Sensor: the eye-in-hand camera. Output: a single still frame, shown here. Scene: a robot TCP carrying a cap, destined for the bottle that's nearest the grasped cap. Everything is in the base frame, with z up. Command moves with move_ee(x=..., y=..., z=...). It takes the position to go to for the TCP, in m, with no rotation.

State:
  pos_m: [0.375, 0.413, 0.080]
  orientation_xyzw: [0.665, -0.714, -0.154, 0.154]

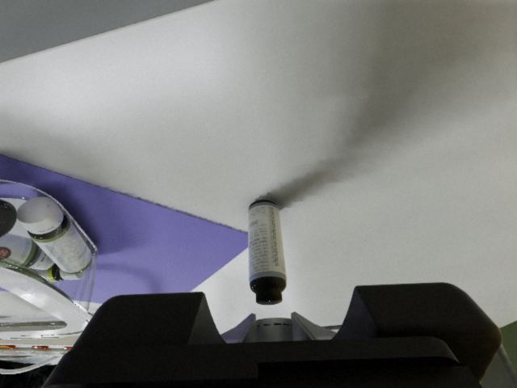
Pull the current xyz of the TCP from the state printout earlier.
[0.375, 0.413, 0.080]
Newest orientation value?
[0.665, -0.714, -0.154, 0.154]
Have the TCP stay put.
move_ee(x=0.375, y=0.413, z=0.080)
